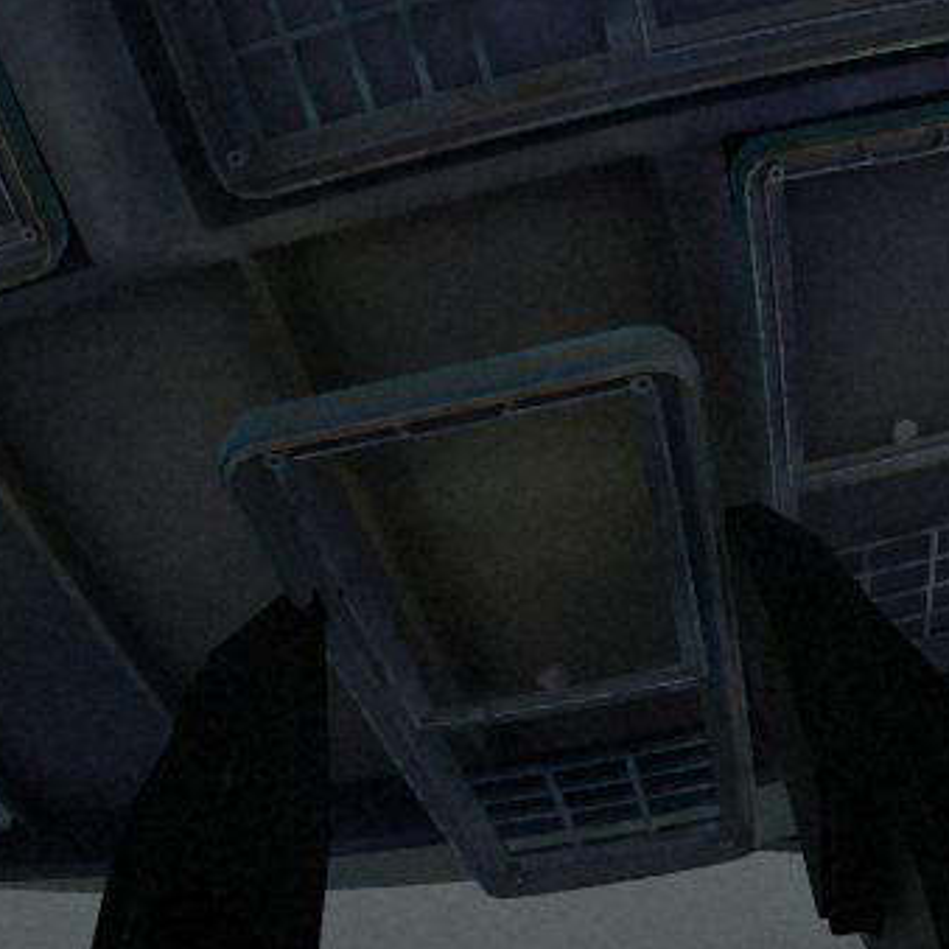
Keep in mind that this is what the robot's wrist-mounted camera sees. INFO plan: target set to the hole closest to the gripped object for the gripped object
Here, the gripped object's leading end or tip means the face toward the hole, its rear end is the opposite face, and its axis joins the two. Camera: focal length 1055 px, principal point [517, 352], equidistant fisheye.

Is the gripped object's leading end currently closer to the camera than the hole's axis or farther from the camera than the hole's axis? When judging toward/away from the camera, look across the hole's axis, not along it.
closer
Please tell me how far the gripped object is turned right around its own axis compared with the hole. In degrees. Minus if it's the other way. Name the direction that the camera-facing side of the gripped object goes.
2
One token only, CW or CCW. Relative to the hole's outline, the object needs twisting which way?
CCW
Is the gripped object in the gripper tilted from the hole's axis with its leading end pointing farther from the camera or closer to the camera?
closer
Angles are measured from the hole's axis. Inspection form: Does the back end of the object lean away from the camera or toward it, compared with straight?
The back end leans 5° away from the camera.
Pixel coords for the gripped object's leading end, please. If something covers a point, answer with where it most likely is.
[556, 680]
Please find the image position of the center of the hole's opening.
[564, 549]
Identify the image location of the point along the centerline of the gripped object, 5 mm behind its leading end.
[559, 707]
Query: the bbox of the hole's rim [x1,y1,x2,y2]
[249, 142, 768, 789]
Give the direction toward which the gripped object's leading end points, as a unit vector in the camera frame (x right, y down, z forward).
[-0.06, -0.61, 0.79]
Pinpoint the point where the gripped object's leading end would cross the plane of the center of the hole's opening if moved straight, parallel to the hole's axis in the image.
[541, 539]
